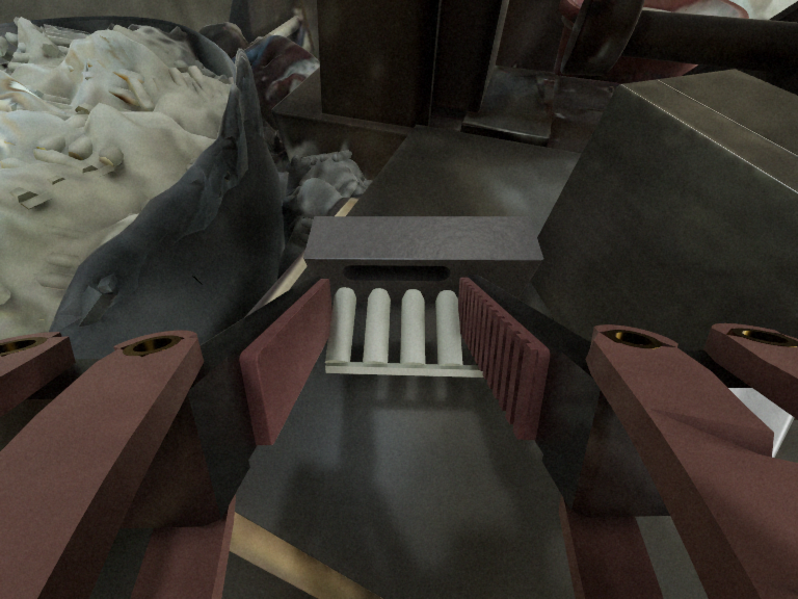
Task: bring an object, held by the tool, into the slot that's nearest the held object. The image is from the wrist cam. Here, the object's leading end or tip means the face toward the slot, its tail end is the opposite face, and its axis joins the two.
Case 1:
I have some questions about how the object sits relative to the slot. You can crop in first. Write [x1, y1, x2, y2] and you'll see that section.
[230, 150, 510, 430]
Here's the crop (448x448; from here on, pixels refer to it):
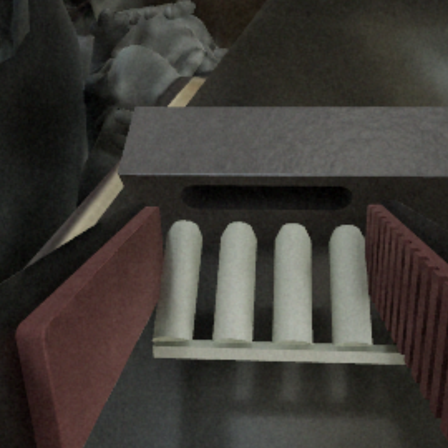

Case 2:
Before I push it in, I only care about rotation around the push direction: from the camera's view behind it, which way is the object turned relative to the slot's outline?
Clockwise

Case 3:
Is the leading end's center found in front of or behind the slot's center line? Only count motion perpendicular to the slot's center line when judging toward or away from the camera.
In front

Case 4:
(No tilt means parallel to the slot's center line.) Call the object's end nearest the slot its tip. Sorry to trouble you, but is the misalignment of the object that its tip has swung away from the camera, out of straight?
No

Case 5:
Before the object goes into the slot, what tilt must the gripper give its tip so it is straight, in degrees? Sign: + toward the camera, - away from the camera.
-6°
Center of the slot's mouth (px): [266, 198]
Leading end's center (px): [266, 228]
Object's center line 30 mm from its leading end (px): [262, 353]
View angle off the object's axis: 63 degrees
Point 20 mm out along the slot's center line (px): [264, 257]
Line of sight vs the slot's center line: 53 degrees
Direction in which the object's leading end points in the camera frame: [0.03, -0.90, 0.43]
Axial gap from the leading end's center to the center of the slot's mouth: 20.0 mm
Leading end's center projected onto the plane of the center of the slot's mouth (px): [268, 165]
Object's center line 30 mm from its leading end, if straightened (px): [262, 349]
